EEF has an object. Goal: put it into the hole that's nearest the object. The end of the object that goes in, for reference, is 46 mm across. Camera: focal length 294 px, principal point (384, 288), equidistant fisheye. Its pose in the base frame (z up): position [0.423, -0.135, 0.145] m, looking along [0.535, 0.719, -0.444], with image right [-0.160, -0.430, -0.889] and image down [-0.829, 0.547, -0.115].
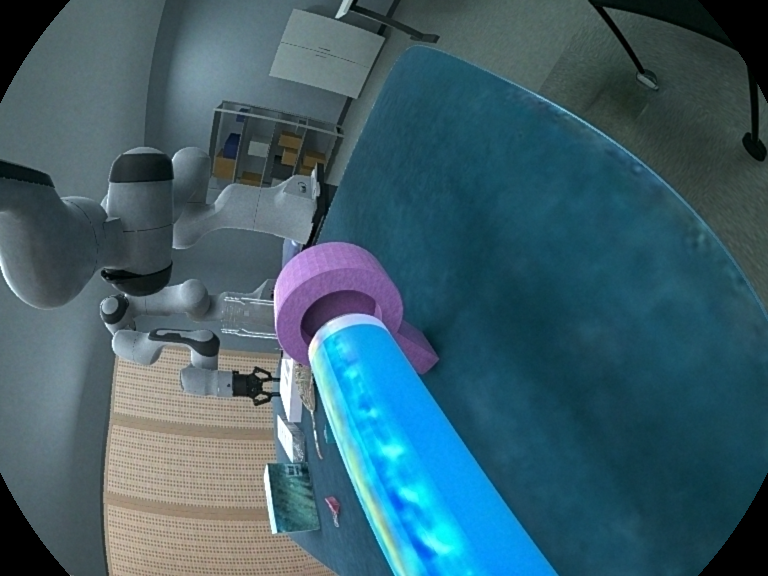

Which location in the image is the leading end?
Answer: (347, 342)

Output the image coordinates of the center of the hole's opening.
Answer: (342, 325)

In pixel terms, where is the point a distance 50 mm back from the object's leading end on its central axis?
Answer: (380, 411)

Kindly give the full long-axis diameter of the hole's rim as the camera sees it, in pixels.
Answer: 83 px

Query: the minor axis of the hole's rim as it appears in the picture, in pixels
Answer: 63 px

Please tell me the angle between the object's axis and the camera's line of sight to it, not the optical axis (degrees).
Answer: 44°

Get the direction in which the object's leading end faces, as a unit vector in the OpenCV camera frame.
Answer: [-0.38, -0.49, 0.78]

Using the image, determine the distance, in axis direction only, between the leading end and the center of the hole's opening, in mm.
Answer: 15 mm

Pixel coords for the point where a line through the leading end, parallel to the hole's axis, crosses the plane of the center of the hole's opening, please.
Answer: (341, 326)

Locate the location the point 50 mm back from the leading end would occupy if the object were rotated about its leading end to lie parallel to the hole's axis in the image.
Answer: (373, 415)

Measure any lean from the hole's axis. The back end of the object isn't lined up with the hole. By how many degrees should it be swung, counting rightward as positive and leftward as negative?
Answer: -4°

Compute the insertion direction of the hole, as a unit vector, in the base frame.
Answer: [0.91, 0.42, 0.00]

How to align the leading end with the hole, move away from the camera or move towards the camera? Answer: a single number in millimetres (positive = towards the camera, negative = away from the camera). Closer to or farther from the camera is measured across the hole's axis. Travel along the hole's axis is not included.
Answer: 0

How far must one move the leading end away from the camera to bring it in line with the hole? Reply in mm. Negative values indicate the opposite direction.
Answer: 0

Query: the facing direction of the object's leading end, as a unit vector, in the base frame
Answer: [0.89, 0.46, 0.05]
